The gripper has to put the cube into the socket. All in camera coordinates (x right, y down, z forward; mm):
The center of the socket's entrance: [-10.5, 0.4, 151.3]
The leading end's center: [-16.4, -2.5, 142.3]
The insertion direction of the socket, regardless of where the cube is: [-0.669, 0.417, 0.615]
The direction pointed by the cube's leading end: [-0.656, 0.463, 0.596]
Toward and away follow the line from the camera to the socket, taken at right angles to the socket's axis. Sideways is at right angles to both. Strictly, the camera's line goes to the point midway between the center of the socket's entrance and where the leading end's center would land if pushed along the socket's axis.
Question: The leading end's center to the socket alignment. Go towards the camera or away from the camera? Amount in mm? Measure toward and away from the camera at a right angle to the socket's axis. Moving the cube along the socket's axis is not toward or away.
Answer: 8.7 mm away
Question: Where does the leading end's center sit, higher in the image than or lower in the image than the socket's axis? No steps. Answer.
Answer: higher
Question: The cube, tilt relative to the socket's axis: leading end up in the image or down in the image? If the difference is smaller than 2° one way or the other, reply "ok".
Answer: down
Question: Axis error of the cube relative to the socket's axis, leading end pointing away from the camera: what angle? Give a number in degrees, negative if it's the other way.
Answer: -1
